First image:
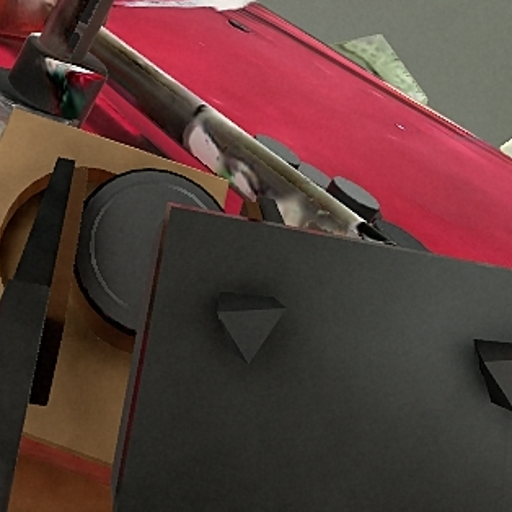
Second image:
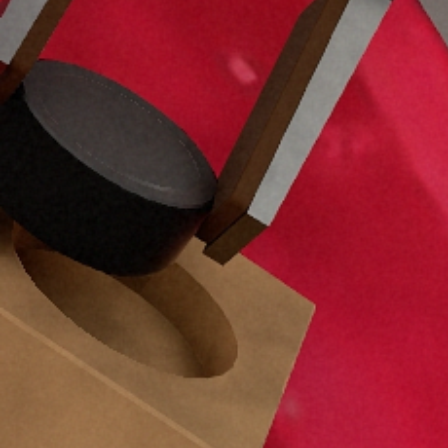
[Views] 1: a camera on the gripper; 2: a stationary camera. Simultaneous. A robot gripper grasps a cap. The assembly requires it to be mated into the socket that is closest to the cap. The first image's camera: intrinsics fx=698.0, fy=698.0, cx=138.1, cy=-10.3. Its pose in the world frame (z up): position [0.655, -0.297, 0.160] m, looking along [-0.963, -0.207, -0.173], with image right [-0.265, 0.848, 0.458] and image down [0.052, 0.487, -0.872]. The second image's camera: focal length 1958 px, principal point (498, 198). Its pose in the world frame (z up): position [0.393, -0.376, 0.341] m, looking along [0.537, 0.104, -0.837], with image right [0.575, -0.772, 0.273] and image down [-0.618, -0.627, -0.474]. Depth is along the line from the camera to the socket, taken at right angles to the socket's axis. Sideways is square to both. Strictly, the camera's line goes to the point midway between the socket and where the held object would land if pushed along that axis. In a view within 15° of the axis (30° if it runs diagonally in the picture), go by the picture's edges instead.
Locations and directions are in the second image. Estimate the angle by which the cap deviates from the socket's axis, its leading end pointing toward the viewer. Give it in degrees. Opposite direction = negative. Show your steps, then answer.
If it were straight, the cap would be seen about 67° from end-on
It's seen about 66° from end-on
Its back end leans 67 - 66 = 1° toward the viewer, so its leading end points away from the viewer
Final answer: -1
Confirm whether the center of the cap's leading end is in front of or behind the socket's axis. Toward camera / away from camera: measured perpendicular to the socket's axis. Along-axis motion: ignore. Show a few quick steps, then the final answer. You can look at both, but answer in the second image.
The second image: leading end at (71, 203), socket at (127, 290)
The first image: leading end at (144, 270), socket at (84, 246)
Let g be the gap along the axis, d the offset away from the second image's camera, and s the offset to the right in the second image
s ≈ -14.1 mm
In the second image it looks 5.8 mm out along the axis: 0.91 g + 0.42 d + 0.01 s = 5.8
In the first image it looks -0.5 mm out along the axis: 0.34 g - 0.94 d = -0.5
Solving: g = 5.4 mm, d = 2.5 mm
Final answer: Behind
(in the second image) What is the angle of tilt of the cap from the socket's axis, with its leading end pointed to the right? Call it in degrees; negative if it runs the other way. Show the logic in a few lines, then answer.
Leading end at (71, 203)
10 mm back along its center line: (107, 152)
If it were straight, that would be at (106, 151)
The difference has a component of 0.7 px to the right
At about 6.93 px/mm, that's 0.7 / 6.93 = 0.1 mm
Its back end leans asin(0.1 / 10) = 1° that way, so its leading end points to the left
Final answer: -1
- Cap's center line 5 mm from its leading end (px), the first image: (148, 262)
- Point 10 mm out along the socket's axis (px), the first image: (89, 231)
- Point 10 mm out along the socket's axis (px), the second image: (163, 239)
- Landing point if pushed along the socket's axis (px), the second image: (52, 231)
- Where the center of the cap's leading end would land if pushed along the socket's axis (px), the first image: (140, 277)
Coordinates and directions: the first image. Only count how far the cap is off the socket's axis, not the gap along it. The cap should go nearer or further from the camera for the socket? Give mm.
Further, 0.7 mm.
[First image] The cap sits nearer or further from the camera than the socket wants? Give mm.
Nearer, 0.7 mm.
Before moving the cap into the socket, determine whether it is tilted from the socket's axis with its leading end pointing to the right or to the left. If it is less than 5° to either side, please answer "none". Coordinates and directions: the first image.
none
